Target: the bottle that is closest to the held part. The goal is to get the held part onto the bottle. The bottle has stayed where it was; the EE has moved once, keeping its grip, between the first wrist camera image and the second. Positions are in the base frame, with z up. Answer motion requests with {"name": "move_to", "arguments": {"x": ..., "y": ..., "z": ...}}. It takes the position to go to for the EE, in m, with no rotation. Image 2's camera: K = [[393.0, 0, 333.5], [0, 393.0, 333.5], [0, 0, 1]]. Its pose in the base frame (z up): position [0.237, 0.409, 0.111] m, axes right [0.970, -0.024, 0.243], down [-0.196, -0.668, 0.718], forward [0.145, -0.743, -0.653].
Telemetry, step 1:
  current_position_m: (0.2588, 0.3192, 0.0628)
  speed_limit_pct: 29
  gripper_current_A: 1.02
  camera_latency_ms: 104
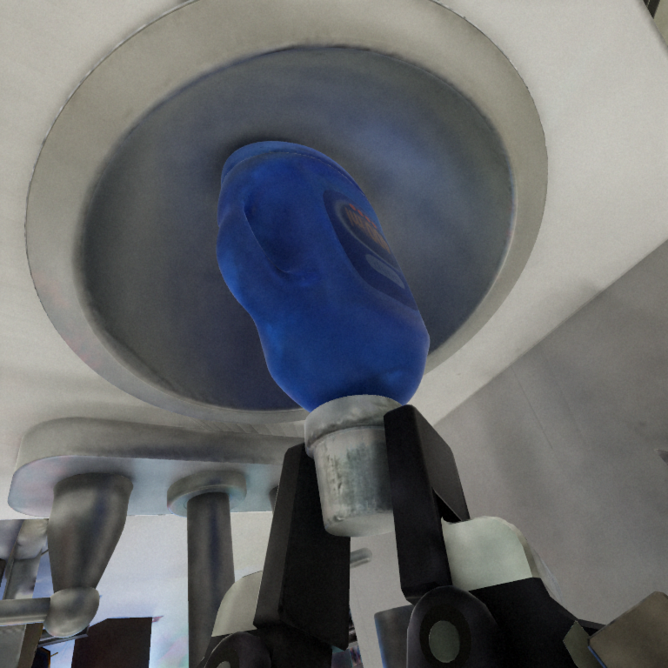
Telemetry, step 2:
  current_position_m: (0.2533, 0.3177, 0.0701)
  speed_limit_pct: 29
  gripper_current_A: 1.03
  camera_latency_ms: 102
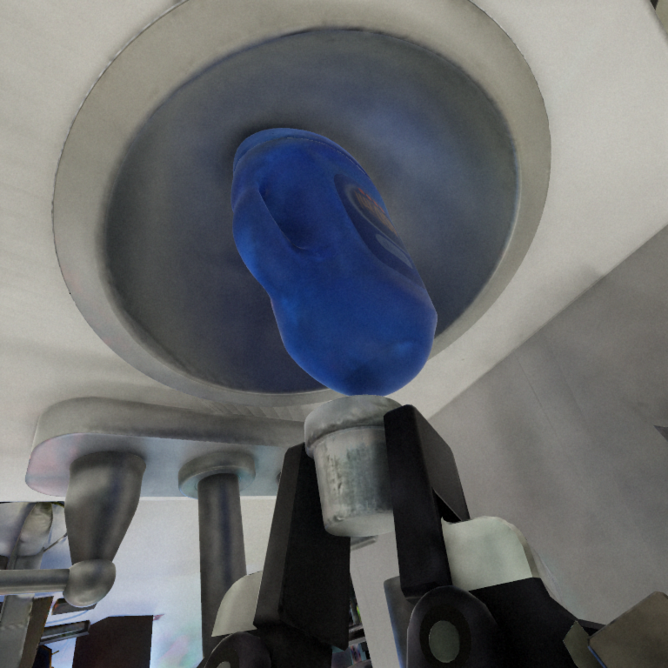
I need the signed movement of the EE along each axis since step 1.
(-0.0055, -0.0015, 0.0073)
